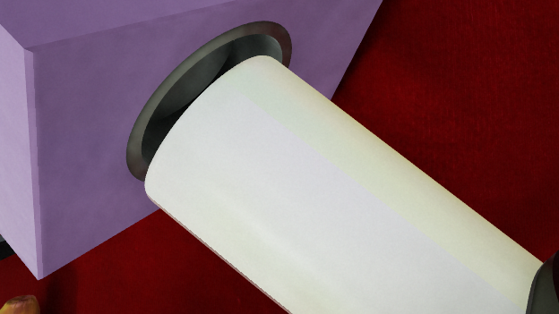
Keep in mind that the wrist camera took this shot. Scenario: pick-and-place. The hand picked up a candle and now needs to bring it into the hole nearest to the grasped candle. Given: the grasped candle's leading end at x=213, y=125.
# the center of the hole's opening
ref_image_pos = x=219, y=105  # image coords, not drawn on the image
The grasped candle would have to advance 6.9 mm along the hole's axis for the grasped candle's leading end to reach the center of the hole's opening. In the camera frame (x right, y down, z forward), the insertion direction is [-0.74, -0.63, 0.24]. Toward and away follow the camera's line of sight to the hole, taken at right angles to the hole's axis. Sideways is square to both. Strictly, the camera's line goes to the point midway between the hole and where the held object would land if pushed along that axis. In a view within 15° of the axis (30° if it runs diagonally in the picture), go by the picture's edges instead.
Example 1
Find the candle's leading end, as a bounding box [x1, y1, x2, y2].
[142, 52, 271, 197]
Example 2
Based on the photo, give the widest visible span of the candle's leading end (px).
186 px
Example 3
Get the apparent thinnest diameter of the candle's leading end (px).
58 px
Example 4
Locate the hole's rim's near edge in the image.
x=185, y=71
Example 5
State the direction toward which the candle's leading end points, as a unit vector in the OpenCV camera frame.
[-0.79, -0.60, 0.10]
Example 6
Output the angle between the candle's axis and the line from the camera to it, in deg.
72°
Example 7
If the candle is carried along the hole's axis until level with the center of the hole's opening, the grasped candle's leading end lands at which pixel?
x=196, y=109
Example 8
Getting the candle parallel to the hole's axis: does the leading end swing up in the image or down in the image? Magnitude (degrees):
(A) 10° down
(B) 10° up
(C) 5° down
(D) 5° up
D
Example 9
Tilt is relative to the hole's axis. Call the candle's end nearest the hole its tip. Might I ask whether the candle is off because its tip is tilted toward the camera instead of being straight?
Yes
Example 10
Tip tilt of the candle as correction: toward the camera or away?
As correction, the tip should be tilted 7° away from the camera.
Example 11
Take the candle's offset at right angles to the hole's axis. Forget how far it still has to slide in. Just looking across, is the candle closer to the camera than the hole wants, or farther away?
closer
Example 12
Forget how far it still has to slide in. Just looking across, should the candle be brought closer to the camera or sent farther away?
farther away
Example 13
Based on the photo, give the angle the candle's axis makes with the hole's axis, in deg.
8°
